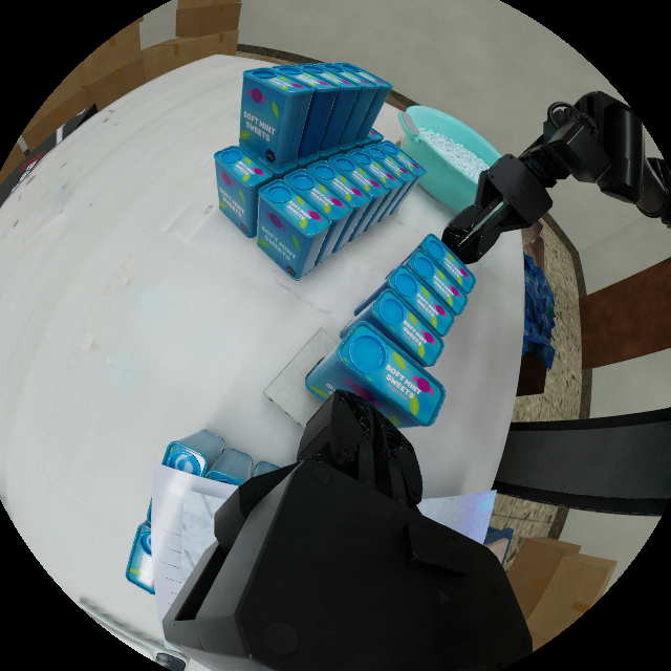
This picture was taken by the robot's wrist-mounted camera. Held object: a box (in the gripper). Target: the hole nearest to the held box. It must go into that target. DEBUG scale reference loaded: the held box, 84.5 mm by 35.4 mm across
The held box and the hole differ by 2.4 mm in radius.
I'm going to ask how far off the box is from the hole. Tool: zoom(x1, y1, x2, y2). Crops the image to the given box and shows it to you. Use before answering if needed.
zoom(250, 290, 440, 480)
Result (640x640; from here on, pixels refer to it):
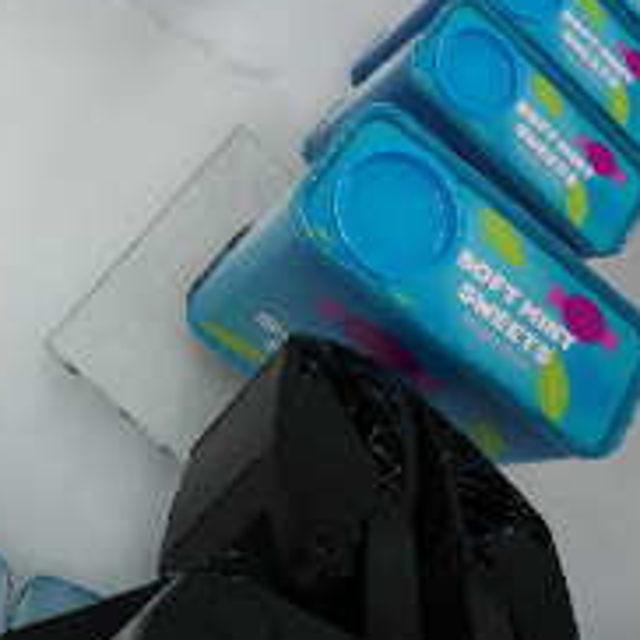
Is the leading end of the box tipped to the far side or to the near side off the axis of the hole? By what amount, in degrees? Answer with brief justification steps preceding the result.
If it were straight, the box would be seen about 19° from end-on
It's seen about 22° from end-on
Its back end leans 22 - 19 = 3° to the far side, so its leading end points to the near side
So: Near side, 3°
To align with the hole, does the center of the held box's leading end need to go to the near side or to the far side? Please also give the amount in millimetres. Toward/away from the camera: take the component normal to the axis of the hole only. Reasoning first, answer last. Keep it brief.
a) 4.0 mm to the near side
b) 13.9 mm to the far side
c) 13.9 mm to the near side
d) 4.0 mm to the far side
Leading end at (321, 361), hole at (323, 353)
Gap along the axis ≈ 9.2 mm
Pushed straight in, it lands at (312, 361)
Its miss has a component of 12.2 px to the near side
Scale that way ≈ 3.08 px/mm
Offset = 12.2 / 3.08 = 4.0 mm
So: d
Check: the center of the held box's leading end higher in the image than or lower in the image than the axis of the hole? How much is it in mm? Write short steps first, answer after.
Leading end at (321, 361), hole at (323, 353)
Gap along the axis ≈ 9.2 mm
Pushed straight in, it lands at (312, 361)
Its miss has a component of 7.5 px toward the bottom of the picture
Scale that way ≈ 3.24 px/mm
Offset = 7.5 / 3.24 = 2.3 mm
So: Lower, 2.3 mm
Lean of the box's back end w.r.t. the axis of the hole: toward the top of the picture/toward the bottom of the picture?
Up
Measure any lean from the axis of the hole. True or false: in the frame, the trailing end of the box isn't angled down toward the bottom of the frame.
True
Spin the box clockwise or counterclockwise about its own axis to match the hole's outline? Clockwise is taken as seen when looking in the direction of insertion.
Clockwise
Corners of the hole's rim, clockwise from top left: (256, 210), (460, 390), (389, 490), (172, 308)
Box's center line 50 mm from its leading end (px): (392, 330)
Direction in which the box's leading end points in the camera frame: [-0.31, 0.37, 0.88]
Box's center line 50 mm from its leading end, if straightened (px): (387, 357)
